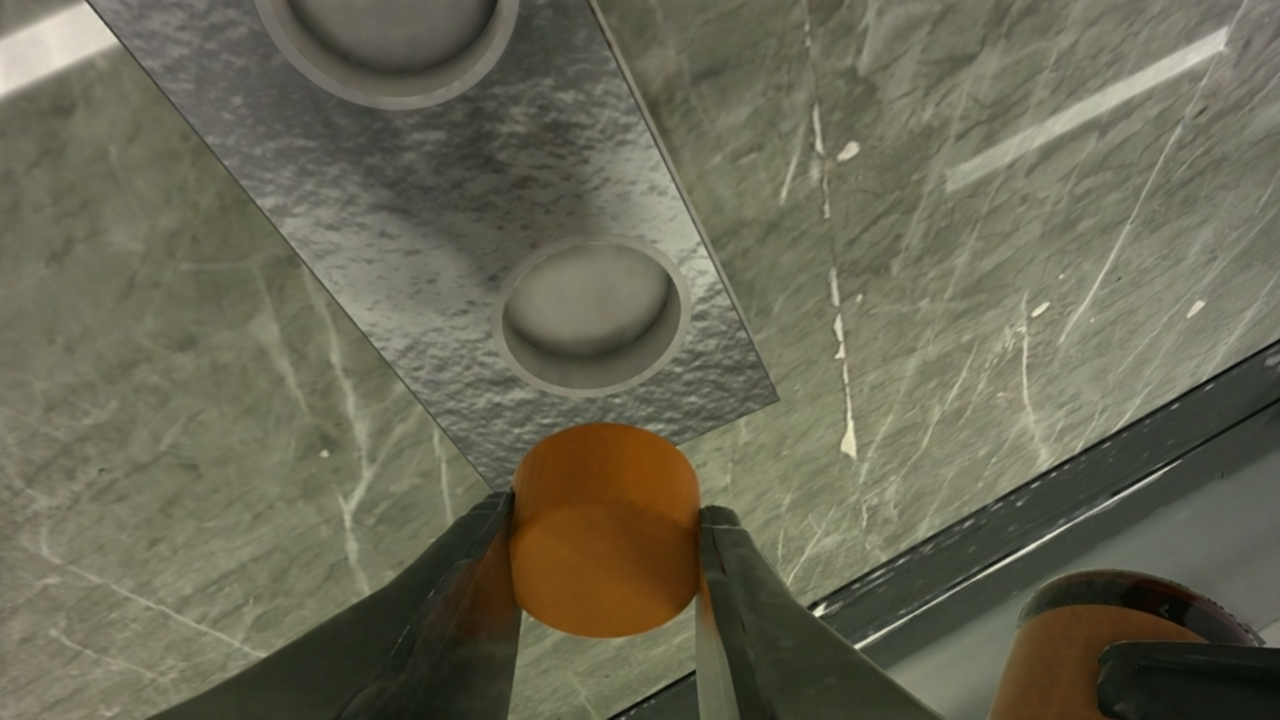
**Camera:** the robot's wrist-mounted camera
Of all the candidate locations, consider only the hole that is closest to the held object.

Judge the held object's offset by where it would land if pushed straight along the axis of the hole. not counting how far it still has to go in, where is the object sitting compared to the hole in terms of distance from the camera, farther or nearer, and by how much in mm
farther, 7.0 mm

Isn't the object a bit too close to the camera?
No

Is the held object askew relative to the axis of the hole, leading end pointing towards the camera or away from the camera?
away

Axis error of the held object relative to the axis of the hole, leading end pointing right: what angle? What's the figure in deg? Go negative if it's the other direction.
8

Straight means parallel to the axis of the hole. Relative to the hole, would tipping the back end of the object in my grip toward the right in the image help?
Yes

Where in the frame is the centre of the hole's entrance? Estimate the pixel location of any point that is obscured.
(592, 319)

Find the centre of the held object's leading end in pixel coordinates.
(605, 497)

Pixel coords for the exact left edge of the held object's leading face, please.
(512, 508)

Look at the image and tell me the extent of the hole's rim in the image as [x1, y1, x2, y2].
[502, 242, 680, 389]

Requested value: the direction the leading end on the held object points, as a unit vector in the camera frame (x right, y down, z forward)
[-0.01, -0.56, 0.83]

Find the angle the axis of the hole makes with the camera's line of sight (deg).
36°

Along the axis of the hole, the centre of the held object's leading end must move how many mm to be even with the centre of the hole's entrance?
35.1 mm

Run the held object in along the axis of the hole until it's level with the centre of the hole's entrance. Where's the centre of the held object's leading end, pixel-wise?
(578, 355)

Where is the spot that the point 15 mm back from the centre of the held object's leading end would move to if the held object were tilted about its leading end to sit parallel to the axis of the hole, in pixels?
(620, 576)
